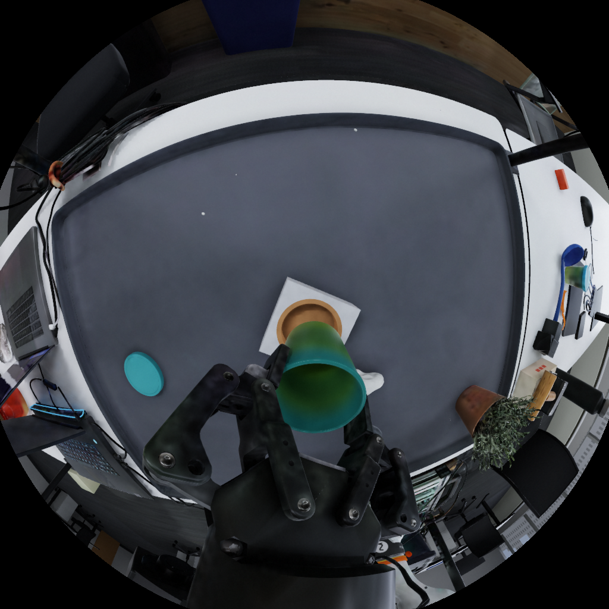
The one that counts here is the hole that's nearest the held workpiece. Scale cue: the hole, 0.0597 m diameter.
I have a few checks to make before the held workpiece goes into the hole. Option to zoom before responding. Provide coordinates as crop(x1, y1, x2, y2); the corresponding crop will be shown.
crop(240, 290, 380, 430)
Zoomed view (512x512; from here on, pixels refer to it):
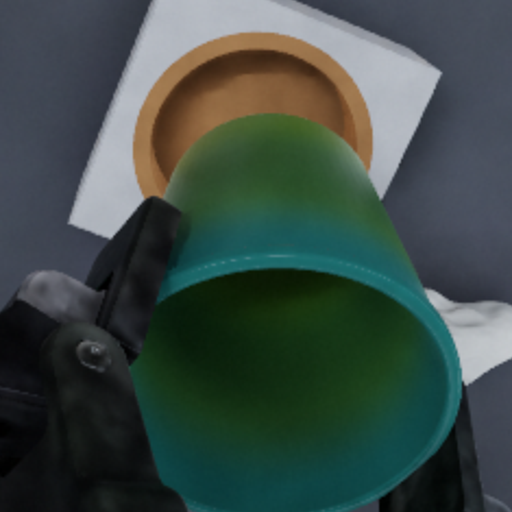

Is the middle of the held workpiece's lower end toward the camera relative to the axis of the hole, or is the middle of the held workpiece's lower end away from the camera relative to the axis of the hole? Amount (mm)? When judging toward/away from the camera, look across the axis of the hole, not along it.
away, 4.8 mm

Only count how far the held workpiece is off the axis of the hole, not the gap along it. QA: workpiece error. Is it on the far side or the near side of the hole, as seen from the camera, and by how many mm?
Far side, 4.8 mm

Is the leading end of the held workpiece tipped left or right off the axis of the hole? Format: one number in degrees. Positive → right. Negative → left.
+7.2

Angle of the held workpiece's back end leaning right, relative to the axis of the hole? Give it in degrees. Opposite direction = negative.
-7.2

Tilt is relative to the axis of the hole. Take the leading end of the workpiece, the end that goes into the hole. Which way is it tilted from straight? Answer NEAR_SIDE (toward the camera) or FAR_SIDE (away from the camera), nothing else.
NEAR_SIDE

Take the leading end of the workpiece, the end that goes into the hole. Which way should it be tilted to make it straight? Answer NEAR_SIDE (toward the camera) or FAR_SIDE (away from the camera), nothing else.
FAR_SIDE
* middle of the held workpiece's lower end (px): (269,203)
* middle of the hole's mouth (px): (254,151)
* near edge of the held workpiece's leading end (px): (241,114)
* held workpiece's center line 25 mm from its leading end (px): (271,256)
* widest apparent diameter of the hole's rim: 208 px
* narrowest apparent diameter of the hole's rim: 195 px
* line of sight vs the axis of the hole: 19.5 deg
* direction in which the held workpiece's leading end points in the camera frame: [0.02, -0.31, 0.95]
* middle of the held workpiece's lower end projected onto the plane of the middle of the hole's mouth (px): (258,166)
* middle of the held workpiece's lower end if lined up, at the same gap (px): (265,186)
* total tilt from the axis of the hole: 8.6 deg
